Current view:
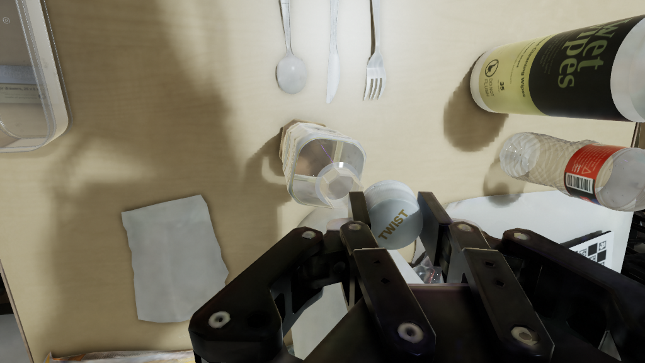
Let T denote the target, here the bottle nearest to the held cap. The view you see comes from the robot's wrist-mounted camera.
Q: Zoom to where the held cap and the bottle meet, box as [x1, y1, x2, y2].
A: [280, 130, 420, 270]
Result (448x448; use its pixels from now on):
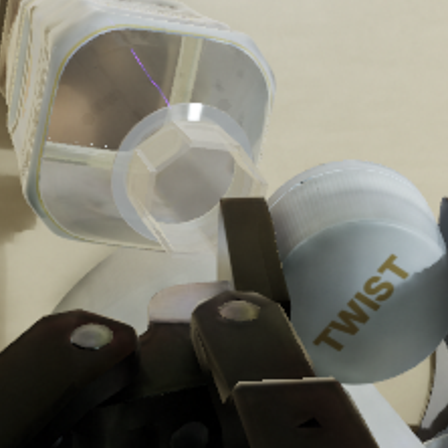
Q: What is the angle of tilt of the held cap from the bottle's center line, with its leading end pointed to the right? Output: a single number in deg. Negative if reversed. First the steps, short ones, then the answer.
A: Leading end at (340, 244)
20 mm back along its center line: (362, 300)
If it were straight, that would be at (387, 287)
The difference has a component of 23.9 px to the left
At about 6.16 px/mm, that's 23.9 / 6.16 = 3.9 mm
Its rear end leans asin(3.9 / 20) = 11° that way, so its leading end points to the right
Final answer: 11
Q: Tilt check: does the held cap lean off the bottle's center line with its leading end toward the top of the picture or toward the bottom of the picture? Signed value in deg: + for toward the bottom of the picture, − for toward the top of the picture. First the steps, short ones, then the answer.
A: Leading end at (340, 244)
20 mm back along its center line: (362, 300)
If it were straight, that would be at (387, 287)
The difference has a component of 12.5 px toward the bottom of the picture
At about 6.07 px/mm, that's 12.5 / 6.07 = 2.1 mm
Its rear end leans asin(2.1 / 20) = 6° that way, so its leading end points toward the top of the picture
Final answer: -6
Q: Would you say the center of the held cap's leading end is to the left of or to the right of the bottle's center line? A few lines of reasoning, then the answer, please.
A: Leading end at (340, 244), bottle at (205, 202)
Gap along the axis ≈ 33.5 mm
Pushed straight on, it lands at (280, 189)
Its miss has a component of 74.5 px to the right
Scale that way ≈ 4.79 px/mm
Offset = 74.5 / 4.79 = 15.6 mm
Final answer: Right
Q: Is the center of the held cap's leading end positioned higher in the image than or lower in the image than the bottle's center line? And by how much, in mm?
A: 1.8 mm higher
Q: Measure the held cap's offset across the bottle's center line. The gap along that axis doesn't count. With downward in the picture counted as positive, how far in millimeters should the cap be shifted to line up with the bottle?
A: +1.8 mm
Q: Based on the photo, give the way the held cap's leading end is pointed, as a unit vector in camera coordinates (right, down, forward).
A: [0.02, -0.36, 0.93]
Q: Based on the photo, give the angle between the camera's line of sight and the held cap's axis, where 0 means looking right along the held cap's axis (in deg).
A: 27
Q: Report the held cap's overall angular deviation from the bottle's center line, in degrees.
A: 13
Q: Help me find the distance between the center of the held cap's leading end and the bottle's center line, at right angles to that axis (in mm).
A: 15.7
